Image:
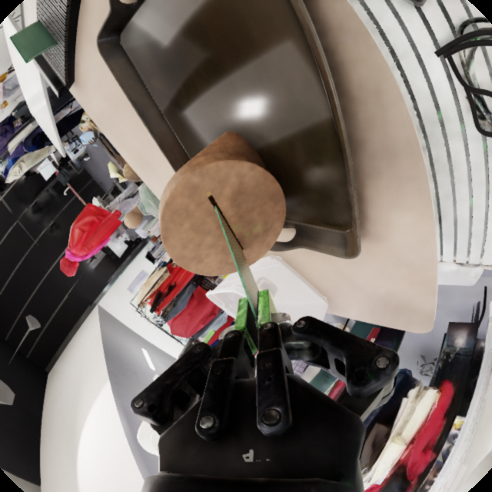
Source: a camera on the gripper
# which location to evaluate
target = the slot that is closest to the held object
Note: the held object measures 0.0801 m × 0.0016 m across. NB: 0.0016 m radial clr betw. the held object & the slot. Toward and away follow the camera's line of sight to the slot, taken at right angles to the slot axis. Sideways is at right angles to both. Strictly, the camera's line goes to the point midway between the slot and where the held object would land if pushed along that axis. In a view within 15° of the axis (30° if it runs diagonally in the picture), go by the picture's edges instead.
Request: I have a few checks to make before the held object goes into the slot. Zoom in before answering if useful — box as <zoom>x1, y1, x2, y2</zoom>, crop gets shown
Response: <zoom>150, 170, 330, 350</zoom>
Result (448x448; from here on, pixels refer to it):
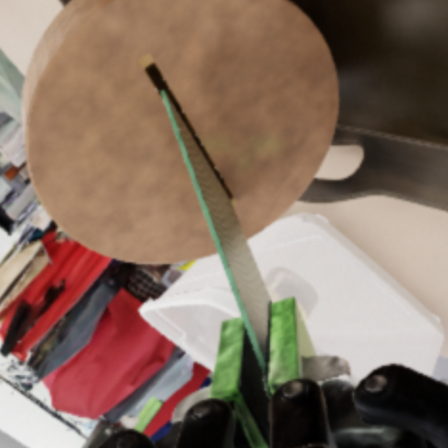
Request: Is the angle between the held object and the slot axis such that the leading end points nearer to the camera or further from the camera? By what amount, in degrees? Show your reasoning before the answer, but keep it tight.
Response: If it were straight, the held object would be seen about 36° from end-on
It's seen about 47° from end-on
Its back end leans 47 - 36 = 11° further from the camera, so its leading end points nearer to the camera
Final answer: Nearer, 11°
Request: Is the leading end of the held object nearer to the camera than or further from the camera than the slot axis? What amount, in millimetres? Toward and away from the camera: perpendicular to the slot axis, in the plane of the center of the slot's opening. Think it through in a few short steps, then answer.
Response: Leading end at (199, 152), slot at (193, 139)
Gap along the axis ≈ 7.0 mm
Pushed straight in, it lands at (194, 144)
Its miss has a component of 5.5 px further from the camera
Scale that way ≈ 1.87 px/mm
Offset = 5.5 / 1.87 = 2.9 mm
Final answer: Further, 2.9 mm
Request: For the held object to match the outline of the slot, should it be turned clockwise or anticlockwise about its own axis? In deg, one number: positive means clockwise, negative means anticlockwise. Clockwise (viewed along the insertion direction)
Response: -1
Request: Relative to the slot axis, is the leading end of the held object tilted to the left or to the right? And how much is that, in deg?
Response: Right, 7°
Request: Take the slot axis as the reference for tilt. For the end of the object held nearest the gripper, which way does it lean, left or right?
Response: left
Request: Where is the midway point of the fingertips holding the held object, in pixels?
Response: (270, 337)
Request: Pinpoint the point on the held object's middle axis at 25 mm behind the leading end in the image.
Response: (215, 194)
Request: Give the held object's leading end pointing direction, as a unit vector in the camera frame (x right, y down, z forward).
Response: [-0.31, -0.72, 0.62]
